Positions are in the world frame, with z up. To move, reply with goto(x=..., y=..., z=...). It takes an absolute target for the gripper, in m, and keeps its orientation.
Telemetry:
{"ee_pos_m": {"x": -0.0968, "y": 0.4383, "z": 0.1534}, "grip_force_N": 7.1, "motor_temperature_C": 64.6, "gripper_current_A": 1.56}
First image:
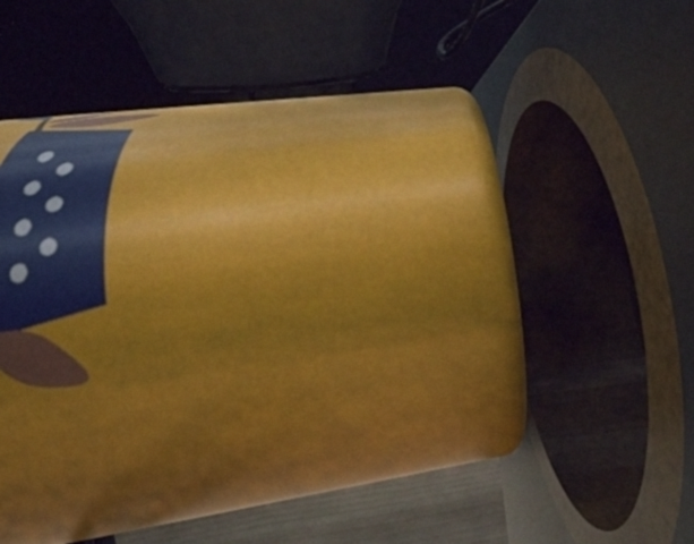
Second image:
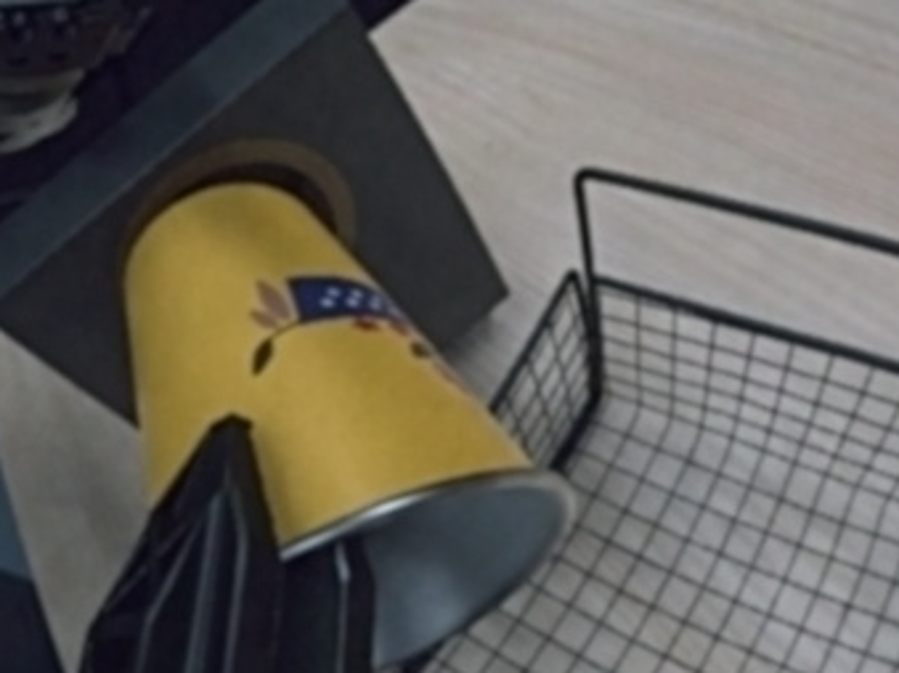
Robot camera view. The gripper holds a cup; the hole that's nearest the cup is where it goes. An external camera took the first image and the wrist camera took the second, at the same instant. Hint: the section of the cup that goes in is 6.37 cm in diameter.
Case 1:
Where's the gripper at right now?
{"x": -0.0968, "y": 0.4383, "z": 0.1534}
